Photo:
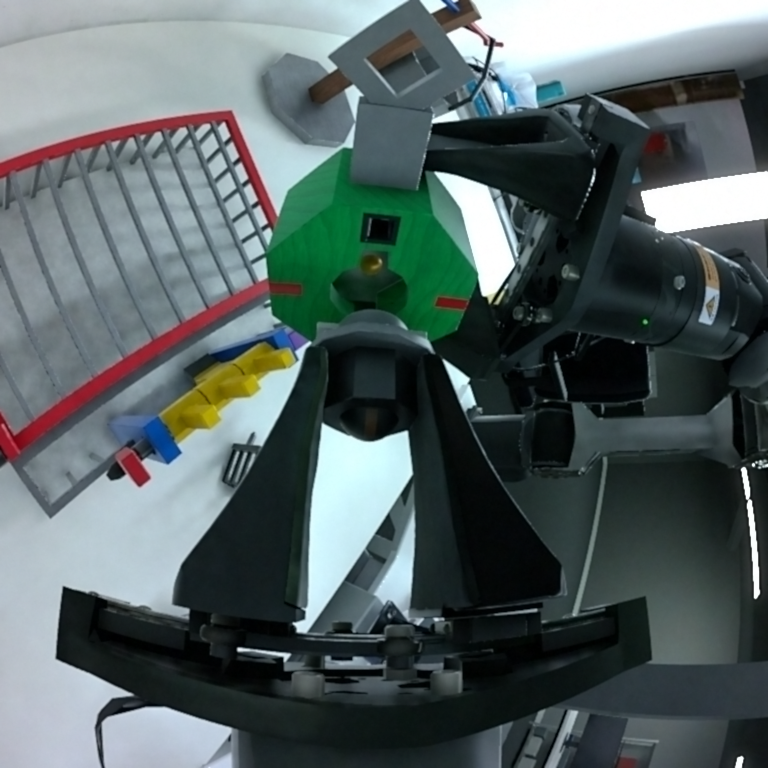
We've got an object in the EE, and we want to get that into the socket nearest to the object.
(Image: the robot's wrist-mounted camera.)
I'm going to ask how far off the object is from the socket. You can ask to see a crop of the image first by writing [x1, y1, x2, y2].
[170, 170, 510, 510]
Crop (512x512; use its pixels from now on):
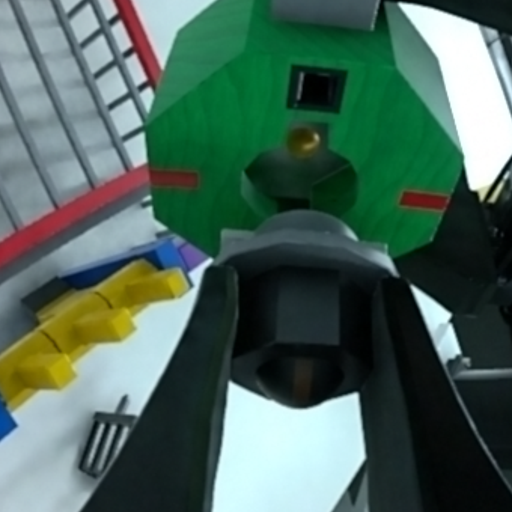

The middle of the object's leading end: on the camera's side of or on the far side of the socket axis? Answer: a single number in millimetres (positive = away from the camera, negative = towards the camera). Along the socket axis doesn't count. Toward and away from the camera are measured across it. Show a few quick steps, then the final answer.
Leading end at [303, 241], socket at [301, 187]
Gap along the axis ≈ 8.6 mm
Pushed straight in, it lands at [304, 212]
Its miss has a component of 25.2 px away from the camera
Scale that way ≈ 3.15 px/mm
Offset = 25.2 / 3.15 = 8.0 mm
So: 8.0

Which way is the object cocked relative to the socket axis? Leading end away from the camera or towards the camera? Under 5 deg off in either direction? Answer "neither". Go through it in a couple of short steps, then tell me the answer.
If it were straight, the object would be seen about 50° from end-on
It's seen about 52° from end-on
Its rear end leans 52 - 50 = 2° away from the camera, so its leading end points towards the camera
So: neither

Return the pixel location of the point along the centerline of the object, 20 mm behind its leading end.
[301, 321]

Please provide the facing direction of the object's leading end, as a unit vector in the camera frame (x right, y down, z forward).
[0.01, -0.86, 0.50]

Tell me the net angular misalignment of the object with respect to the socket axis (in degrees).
2
